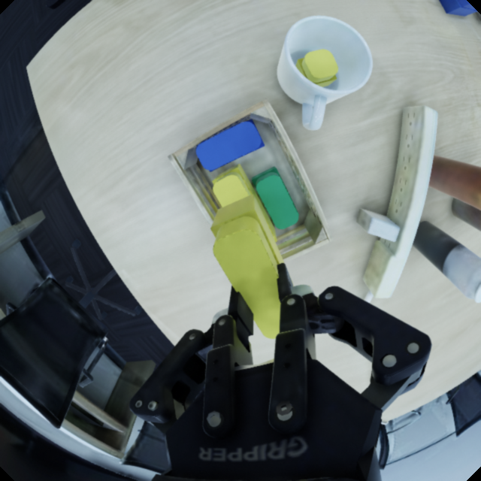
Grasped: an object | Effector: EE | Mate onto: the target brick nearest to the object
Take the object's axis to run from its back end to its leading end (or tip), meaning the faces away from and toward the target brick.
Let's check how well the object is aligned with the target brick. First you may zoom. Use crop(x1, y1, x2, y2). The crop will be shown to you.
crop(130, 130, 330, 330)
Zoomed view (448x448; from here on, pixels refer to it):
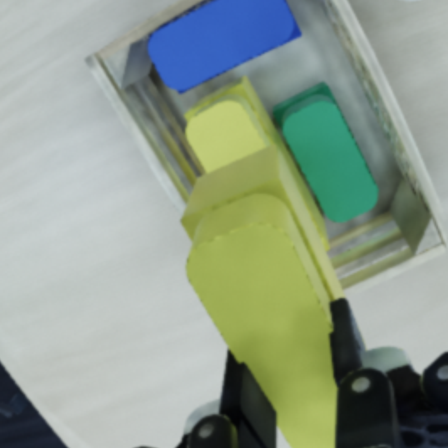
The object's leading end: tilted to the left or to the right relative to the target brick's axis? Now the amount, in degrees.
1 degree left
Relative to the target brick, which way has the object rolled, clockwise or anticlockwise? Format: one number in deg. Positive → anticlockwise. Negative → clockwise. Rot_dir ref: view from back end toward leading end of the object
-4
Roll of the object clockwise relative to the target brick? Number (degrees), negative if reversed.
4
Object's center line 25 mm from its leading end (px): (292, 305)
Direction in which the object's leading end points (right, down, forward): [0.04, -0.44, 0.90]
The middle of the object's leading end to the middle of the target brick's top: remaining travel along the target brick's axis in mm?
Hard to tell from this far: roughly 54 to 79 mm. A closer look would help.
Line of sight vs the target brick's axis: 17 degrees
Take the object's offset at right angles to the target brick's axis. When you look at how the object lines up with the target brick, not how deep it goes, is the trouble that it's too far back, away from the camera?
Yes
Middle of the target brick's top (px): (332, 163)
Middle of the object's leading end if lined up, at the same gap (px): (347, 208)
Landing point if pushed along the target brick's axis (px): (287, 212)
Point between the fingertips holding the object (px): (297, 339)
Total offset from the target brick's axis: 32.6 mm
